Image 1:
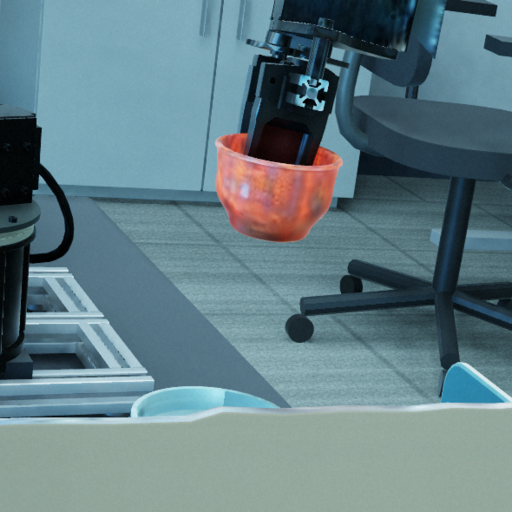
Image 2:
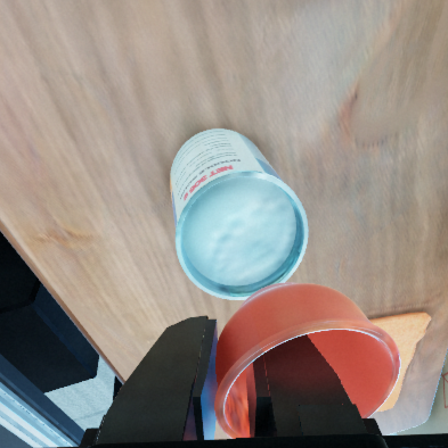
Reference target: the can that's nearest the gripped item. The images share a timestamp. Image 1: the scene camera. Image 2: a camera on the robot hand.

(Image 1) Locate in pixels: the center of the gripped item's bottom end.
(268, 232)
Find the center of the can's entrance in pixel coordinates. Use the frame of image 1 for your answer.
(214, 417)
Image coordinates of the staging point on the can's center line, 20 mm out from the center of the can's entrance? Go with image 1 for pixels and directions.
(220, 369)
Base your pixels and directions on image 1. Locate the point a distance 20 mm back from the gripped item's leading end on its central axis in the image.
(275, 181)
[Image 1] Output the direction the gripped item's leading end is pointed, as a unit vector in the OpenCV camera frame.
[-0.18, 0.91, 0.38]
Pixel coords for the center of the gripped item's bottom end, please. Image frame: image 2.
(277, 320)
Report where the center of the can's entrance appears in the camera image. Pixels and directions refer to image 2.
(244, 244)
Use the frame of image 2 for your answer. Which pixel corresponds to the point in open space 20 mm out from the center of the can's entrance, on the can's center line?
(252, 265)
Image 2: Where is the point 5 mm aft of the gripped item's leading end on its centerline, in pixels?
(282, 330)
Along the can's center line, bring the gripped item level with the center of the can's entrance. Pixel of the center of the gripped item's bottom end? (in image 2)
(236, 219)
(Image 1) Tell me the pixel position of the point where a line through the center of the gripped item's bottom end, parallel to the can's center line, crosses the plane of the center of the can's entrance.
(244, 415)
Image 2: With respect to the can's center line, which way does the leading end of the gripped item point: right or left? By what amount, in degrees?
0°
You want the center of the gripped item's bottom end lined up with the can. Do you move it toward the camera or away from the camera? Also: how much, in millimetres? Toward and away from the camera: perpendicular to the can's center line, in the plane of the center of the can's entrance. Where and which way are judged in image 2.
away, 12.9 mm
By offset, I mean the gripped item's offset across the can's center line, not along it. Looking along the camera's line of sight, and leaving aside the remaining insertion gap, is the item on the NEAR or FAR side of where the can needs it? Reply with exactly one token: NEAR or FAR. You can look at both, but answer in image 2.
NEAR
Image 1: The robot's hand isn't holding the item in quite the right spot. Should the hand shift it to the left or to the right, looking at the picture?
It should shift it to the left.
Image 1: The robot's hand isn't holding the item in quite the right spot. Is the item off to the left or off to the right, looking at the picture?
It's off to the right.
